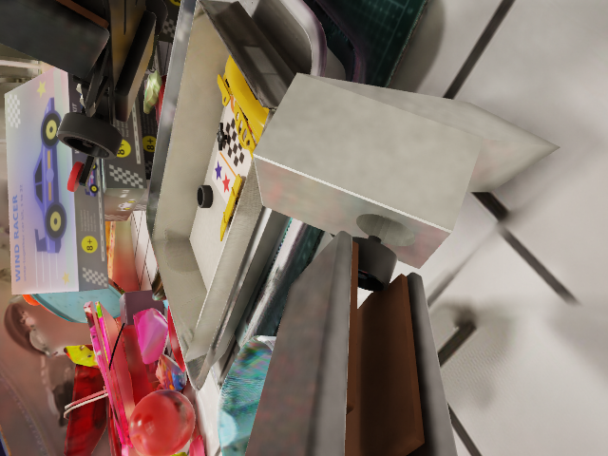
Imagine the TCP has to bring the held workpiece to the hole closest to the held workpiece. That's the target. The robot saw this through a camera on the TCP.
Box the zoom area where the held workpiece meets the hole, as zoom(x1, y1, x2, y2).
zoom(320, 180, 460, 320)
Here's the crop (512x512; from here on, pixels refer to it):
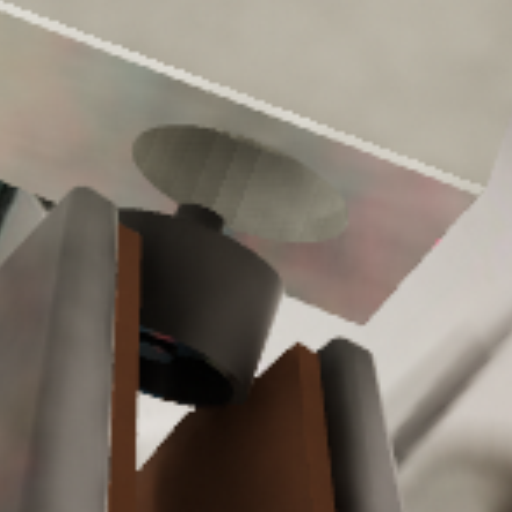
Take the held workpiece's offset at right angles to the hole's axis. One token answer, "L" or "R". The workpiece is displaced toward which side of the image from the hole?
L
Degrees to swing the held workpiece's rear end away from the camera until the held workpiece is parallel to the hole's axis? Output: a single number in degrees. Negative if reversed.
0
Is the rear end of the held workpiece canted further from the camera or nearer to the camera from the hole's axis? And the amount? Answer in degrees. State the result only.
0°
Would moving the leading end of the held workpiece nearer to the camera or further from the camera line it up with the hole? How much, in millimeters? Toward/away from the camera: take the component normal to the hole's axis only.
Nearer, 2 mm
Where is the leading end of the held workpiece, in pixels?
(200, 215)
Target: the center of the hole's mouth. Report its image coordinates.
(237, 186)
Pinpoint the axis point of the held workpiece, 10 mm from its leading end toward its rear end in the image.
(158, 328)
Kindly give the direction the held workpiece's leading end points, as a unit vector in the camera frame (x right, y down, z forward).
[0.38, -0.85, 0.35]
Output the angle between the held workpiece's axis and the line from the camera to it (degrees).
67°
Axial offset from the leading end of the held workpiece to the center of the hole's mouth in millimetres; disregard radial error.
3 mm
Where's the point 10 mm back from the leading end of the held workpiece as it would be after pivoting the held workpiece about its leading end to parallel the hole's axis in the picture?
(155, 327)
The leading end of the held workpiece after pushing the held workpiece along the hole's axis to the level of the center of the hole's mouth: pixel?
(212, 186)
